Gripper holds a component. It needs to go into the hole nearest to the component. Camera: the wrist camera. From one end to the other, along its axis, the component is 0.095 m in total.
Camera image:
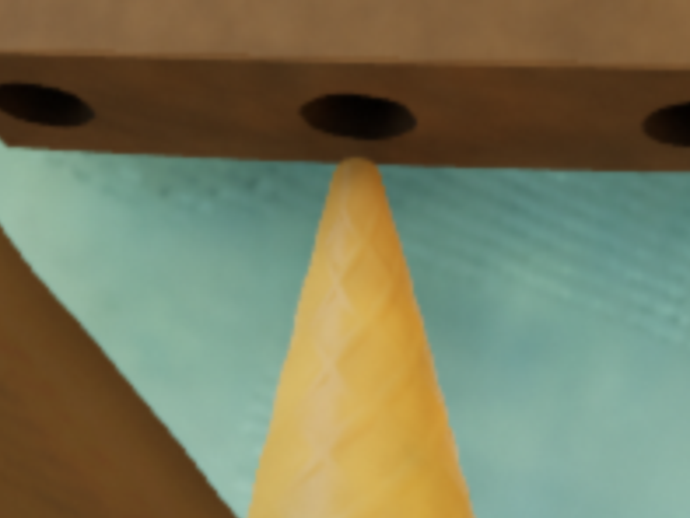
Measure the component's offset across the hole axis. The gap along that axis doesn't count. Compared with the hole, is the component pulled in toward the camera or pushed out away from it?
Pushed out

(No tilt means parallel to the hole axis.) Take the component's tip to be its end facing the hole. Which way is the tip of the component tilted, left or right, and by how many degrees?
Left, 6 degrees

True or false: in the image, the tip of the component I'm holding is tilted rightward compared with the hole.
False

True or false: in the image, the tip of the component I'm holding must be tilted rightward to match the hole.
True

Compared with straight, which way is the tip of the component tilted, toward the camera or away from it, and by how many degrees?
Away from the camera, 3°

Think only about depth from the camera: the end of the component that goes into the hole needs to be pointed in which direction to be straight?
Toward the camera
